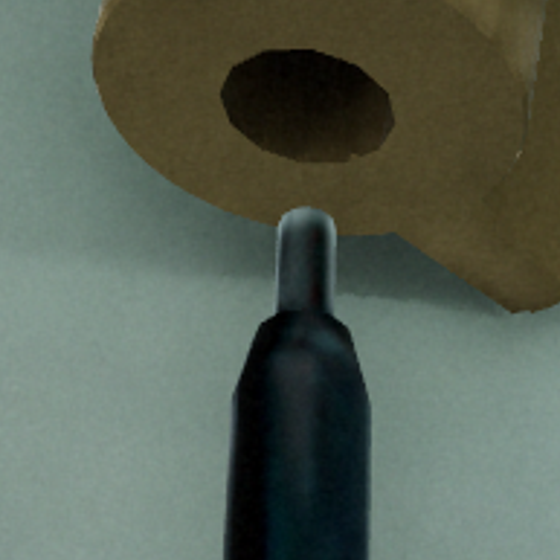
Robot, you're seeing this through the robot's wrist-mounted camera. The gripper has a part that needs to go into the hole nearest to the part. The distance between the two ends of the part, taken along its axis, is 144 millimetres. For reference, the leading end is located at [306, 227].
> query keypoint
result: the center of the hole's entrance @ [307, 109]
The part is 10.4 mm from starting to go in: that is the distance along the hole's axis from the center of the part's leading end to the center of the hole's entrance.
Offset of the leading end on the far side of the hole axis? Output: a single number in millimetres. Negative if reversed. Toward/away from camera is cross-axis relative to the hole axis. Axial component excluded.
0.5

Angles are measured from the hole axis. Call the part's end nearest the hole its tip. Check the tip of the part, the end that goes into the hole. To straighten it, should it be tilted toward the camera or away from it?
Toward the camera

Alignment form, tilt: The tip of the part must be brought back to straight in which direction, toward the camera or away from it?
The tip must be brought back 10° toward the camera.

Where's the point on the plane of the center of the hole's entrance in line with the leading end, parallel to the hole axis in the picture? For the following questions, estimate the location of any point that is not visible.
[327, 117]

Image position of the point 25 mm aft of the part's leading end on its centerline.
[298, 488]

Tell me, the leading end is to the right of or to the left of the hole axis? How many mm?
Right, 1.7 mm

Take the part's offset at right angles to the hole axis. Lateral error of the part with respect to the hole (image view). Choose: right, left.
Right

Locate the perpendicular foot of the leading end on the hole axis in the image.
[286, 219]

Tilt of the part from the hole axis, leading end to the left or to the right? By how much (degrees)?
Left, 7°

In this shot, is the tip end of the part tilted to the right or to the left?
It's tilted to the left.
